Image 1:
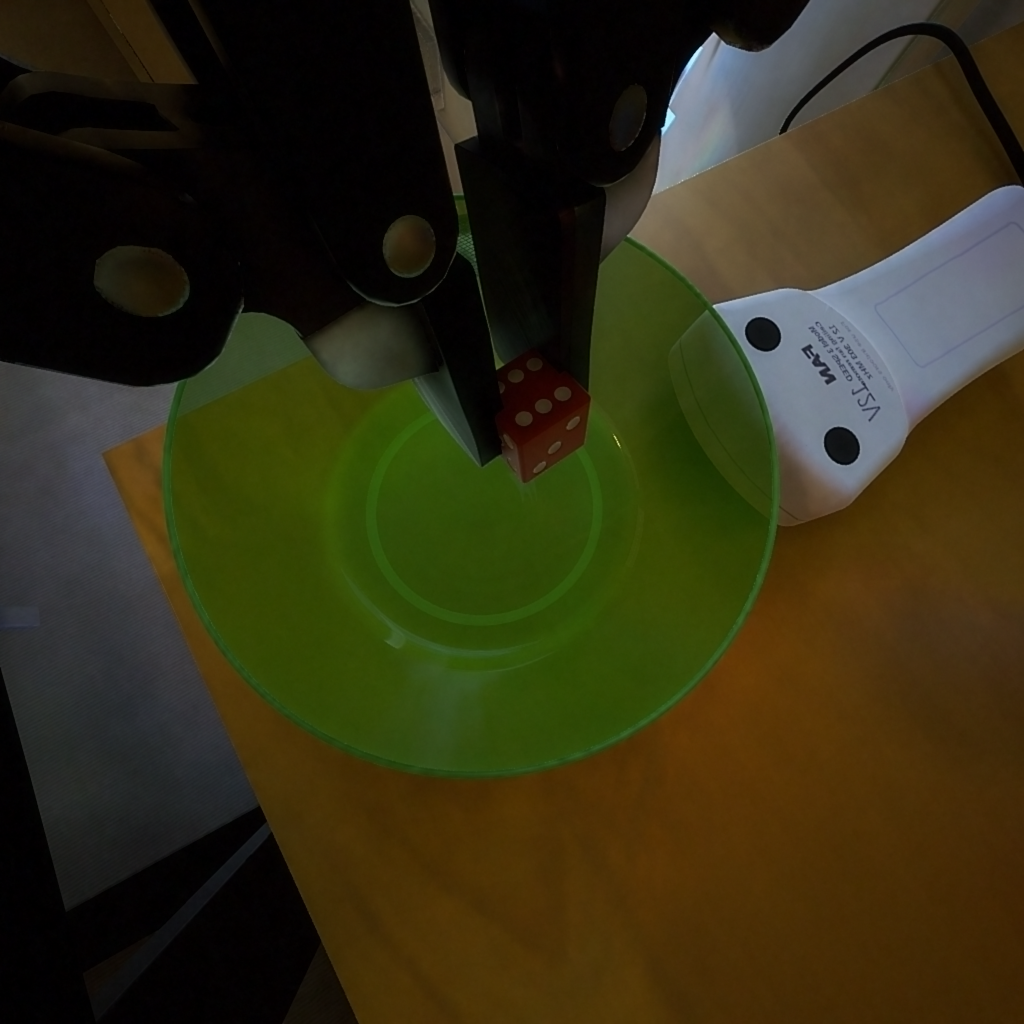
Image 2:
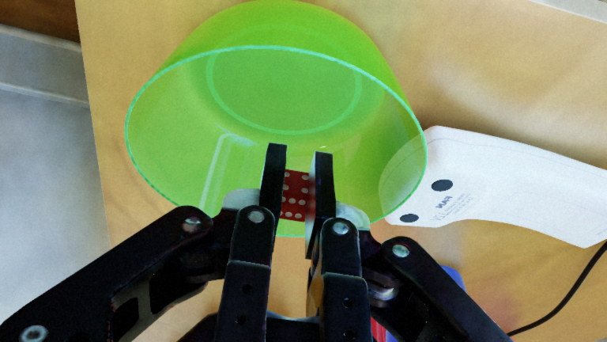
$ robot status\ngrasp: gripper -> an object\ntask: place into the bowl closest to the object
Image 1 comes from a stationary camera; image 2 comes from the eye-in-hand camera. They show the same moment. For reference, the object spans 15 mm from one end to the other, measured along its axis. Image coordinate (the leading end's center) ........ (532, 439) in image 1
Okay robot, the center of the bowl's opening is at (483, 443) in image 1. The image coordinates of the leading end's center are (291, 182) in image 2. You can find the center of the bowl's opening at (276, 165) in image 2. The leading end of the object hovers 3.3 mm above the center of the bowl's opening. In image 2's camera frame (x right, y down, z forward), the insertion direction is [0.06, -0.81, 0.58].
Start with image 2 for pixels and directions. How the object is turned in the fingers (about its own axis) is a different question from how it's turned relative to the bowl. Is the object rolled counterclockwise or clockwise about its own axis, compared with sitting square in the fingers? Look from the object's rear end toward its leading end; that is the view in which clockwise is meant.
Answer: clockwise
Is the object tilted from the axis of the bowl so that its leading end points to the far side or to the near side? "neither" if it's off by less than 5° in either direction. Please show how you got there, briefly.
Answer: Leading end at (291, 182)
10 mm back along its center line: (290, 199)
If it were straight, that would be at (290, 203)
The difference has a component of 3.2 px to the near side
At about 1.33 px/mm, that's 3.2 / 1.33 = 2.4 mm
Its rear end leans asin(2.4 / 10) = 14° that way, so its leading end points to the far side
=> far side
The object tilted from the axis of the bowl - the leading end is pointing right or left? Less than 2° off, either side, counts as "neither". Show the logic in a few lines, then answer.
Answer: Leading end at (291, 182)
10 mm back along its center line: (290, 199)
If it were straight, that would be at (290, 203)
The difference has a component of 0.3 px right
At about 2.52 px/mm, that's 0.3 / 2.52 = 0.1 mm
Its rear end leans asin(0.1 / 10) = 1° that way, so its leading end points left
=> neither
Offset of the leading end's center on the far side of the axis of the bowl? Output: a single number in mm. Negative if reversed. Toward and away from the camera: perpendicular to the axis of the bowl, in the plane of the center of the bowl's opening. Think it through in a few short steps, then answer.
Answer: Image 2: leading end at (291, 182), bowl at (276, 165)
Image 1: leading end at (532, 439), bowl at (483, 443)
Let g be the gap along the axis, d the offset away from image 2's camera, and s the offset to the right in image 2
s ≈ 7.1 mm
In image 2 it looks 6.3 mm out along the axis: 0.81 g + 0.59 d - 0.01 s = 6.3
In image 1 it looks 0.8 mm out along the axis: 0.35 g - 0.72 d + 0.6 s = 0.8
Solving: g = 3.2 mm, d = 6.4 mm
=> 6.4
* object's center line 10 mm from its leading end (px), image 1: (530, 407)
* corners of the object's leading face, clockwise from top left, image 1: (480, 433), (540, 395), (586, 444), (524, 487)
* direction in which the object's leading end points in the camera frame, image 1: [0.08, 0.38, 0.92]
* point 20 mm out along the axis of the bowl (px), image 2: (271, 208)
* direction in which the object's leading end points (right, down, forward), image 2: [0.02, -0.65, 0.76]
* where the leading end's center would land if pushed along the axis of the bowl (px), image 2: (292, 176)
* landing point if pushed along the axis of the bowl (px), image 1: (531, 445)
